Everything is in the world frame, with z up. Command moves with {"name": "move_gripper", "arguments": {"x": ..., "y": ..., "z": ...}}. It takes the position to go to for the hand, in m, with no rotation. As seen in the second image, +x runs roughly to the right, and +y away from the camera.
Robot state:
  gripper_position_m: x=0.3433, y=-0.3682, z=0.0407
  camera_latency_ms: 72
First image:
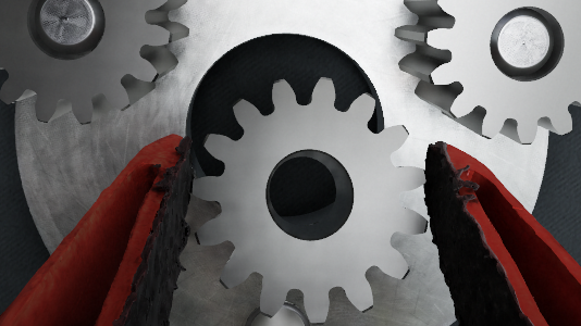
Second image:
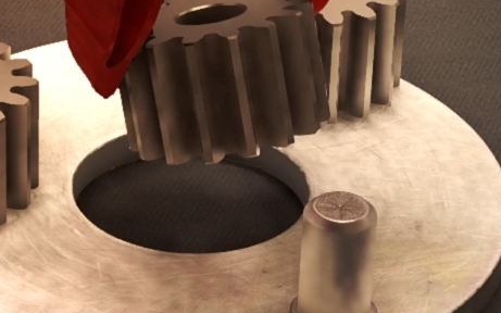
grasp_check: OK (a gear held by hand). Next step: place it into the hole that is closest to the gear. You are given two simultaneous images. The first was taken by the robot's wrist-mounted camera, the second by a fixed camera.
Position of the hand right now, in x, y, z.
x=0.3433, y=-0.3682, z=0.0407

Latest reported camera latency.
72 ms

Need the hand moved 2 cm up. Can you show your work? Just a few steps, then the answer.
Now at x=0.3433, y=-0.3682, z=0.0407
Move by x=0.0000, y=0.0000, z=0.0200
x: 0.3433 + 0.0000 = 0.3433
y: -0.3682 + 0.0000 = -0.3682
z: 0.0407 + 0.0200 = 0.0607
Final answer: {"name": "move_gripper", "arguments": {"x": 0.3433, "y": -0.3682, "z": 0.0607}}
